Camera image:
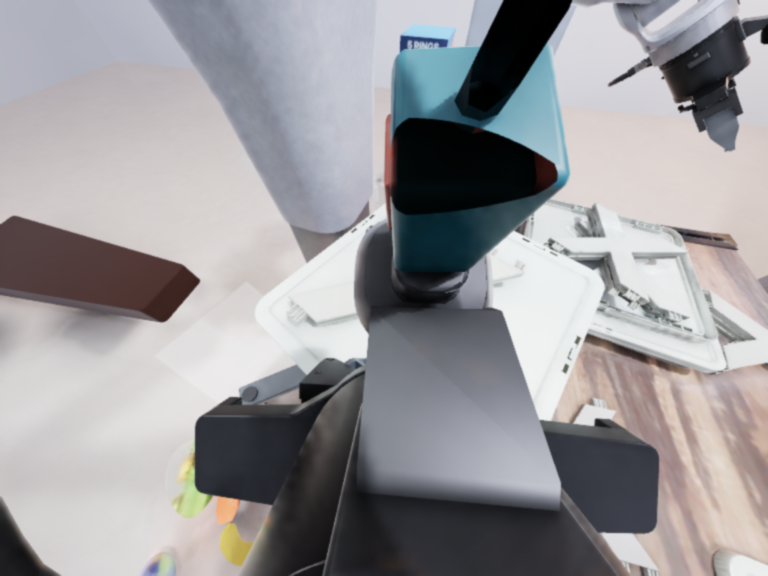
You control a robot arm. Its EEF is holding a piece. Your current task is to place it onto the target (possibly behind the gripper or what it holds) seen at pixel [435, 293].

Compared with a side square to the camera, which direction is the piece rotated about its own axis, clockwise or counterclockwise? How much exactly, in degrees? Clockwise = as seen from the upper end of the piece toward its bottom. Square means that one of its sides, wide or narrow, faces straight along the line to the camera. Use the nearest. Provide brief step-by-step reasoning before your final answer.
Across its bottom, its midline runs from [348, 250] to [480, 338]
Square to the camera, that would run from [326, 284] to [490, 293]
So it's rolled about 35° clockwise
Final answer: Clockwise, 35°
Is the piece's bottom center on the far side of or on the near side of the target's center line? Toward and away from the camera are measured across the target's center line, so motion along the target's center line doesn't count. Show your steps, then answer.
Bottom at [405, 288], target at [435, 293]
Gap along the axis ≈ 8.9 mm
Pushed straight on, it lands at [405, 293]
Its miss has a component of 8.4 px to the near side
Scale that way ≈ 0.9 px/mm
Offset = 8.4 / 0.9 = 9.3 mm
Final answer: Near side
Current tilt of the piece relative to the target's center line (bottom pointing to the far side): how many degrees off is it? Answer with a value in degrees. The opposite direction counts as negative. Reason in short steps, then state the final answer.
If it were straight, the piece would be seen about 32° from end-on
It's seen about 31° from end-on
Its upper end leans 32 - 31 = 1° to the near side, so its bottom points to the far side
Final answer: 1
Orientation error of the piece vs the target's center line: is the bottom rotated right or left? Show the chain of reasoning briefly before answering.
Bottom at [405, 288]
10 mm back along its center line: [406, 282]
If it were straight, that would be at [406, 282]
The difference has a component of 0.5 px left
At about 1.14 px/mm, that's 0.5 / 1.14 = 0.4 mm
Its upper end leans asin(0.4 / 10) = 2° that way, so its bottom points right
Final answer: Right
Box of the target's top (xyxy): [244, 181, 610, 570]
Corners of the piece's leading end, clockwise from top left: [282, 308], [399, 205], [525, 269], [417, 435]
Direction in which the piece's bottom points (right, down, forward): [0.05, 0.51, 0.86]
